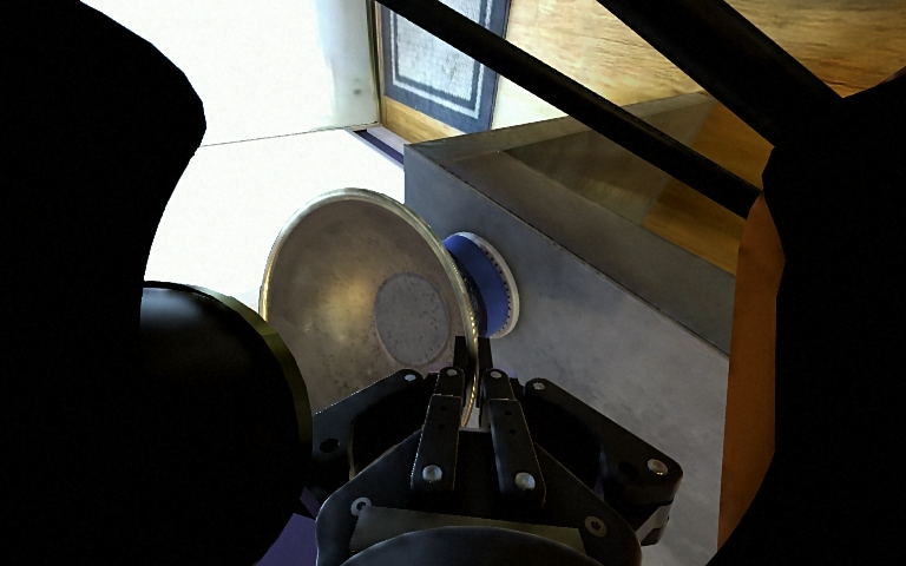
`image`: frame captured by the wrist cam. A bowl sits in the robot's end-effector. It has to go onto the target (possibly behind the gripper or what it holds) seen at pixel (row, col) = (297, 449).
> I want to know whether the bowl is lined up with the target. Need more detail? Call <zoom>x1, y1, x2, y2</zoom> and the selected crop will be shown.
<zoom>290, 180, 510, 400</zoom>
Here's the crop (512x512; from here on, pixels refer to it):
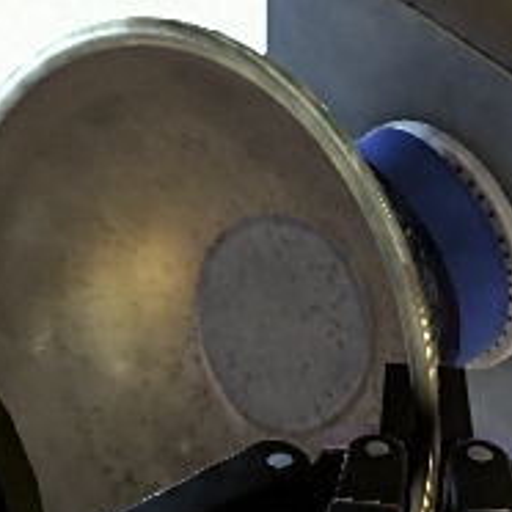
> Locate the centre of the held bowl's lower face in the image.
(277,320)
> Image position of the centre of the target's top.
(372,273)
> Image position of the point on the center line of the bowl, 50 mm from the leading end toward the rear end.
(183,346)
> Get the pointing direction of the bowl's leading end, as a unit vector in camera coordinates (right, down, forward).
[0.49, -0.08, 0.87]
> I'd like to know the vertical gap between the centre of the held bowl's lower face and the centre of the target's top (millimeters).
34.9 mm
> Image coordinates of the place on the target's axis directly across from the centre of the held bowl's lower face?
(296,312)
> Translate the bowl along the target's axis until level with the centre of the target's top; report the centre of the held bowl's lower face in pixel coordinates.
(349,282)
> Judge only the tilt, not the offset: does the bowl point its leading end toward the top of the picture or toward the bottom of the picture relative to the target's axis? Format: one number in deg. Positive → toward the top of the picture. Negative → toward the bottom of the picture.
-7
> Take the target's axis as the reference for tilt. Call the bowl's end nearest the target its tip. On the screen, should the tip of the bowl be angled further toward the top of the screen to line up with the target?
Yes
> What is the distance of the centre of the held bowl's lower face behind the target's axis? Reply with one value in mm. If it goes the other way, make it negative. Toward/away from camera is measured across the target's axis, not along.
20.0
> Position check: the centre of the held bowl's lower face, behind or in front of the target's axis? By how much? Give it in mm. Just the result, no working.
Behind, 20.0 mm
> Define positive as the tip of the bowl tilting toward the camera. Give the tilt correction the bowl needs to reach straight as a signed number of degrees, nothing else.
31
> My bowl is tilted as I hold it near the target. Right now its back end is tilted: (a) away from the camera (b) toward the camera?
b
